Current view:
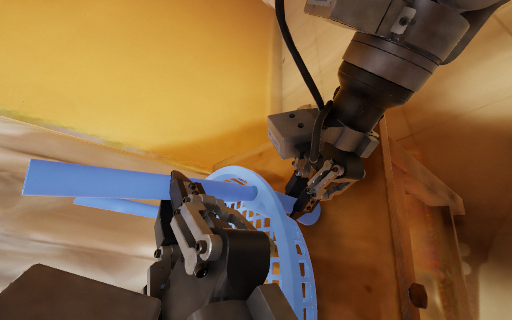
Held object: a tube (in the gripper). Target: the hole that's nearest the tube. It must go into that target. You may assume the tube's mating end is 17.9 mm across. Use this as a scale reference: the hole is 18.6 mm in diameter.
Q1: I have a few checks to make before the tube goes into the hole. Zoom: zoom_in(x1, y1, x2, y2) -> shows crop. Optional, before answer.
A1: zoom_in(190, 160, 290, 260)
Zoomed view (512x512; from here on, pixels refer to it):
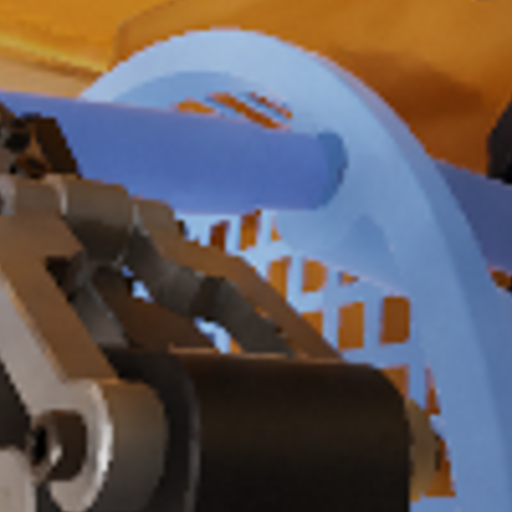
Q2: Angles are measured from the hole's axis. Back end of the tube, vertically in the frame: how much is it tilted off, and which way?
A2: 8.8°, down
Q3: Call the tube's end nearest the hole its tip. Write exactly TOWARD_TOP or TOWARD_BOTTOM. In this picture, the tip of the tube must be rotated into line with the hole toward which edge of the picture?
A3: TOWARD_BOTTOM
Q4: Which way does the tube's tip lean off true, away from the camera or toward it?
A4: Away
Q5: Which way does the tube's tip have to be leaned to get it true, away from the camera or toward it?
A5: Toward
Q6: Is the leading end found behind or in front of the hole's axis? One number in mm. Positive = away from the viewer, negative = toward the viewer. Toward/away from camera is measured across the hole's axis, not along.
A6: 2
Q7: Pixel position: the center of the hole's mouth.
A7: (320, 170)
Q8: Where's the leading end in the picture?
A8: (302, 171)
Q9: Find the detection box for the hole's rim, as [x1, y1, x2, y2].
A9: [296, 130, 346, 210]
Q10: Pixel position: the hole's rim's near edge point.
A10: (343, 177)
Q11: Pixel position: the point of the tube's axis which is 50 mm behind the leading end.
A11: (127, 158)
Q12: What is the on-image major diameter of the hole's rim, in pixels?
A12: 82 px
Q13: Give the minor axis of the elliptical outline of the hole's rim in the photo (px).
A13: 46 px
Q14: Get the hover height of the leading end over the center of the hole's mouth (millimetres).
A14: 3 mm
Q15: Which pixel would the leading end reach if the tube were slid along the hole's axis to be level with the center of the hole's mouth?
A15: (313, 174)
